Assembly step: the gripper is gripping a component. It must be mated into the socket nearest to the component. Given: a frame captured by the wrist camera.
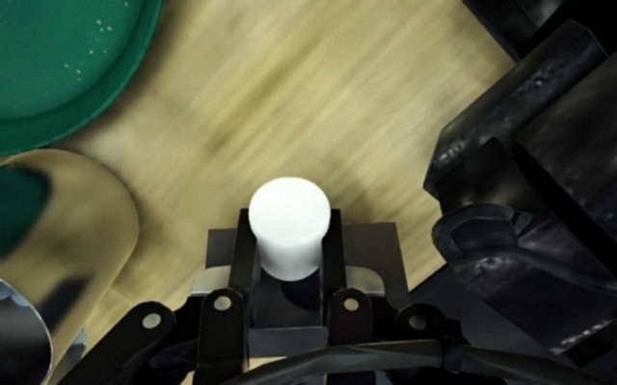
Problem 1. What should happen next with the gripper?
Shift the component 0.0099 m right and 0.0051 m toward the camera. Then guide it straight in.
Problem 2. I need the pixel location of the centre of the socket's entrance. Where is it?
(314, 275)
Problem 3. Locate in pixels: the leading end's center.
(290, 251)
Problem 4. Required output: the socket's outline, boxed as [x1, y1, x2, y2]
[278, 243, 351, 310]
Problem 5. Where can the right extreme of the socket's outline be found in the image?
(351, 275)
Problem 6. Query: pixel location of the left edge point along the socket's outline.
(278, 275)
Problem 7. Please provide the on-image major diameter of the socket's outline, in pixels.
73
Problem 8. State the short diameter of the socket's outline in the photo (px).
67
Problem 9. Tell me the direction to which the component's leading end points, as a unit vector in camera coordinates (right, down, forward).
[-0.02, 0.57, 0.82]
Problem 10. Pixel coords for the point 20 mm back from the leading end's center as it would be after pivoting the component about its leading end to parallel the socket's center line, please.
(289, 225)
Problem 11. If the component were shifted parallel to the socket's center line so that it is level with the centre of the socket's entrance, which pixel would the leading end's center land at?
(291, 263)
